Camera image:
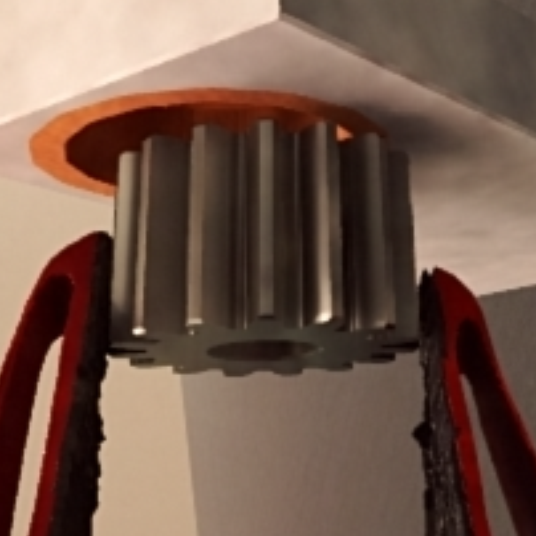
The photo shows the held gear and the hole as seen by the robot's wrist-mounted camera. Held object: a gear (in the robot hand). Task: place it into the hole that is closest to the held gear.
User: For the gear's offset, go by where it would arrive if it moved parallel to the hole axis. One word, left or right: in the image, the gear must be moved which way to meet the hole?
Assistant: left

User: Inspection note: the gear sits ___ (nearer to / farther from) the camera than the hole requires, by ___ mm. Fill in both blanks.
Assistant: Nearer to, 6.1 mm

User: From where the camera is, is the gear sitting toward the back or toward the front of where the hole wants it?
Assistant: front

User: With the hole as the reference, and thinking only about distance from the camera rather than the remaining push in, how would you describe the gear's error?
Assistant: Closer to the camera than the target
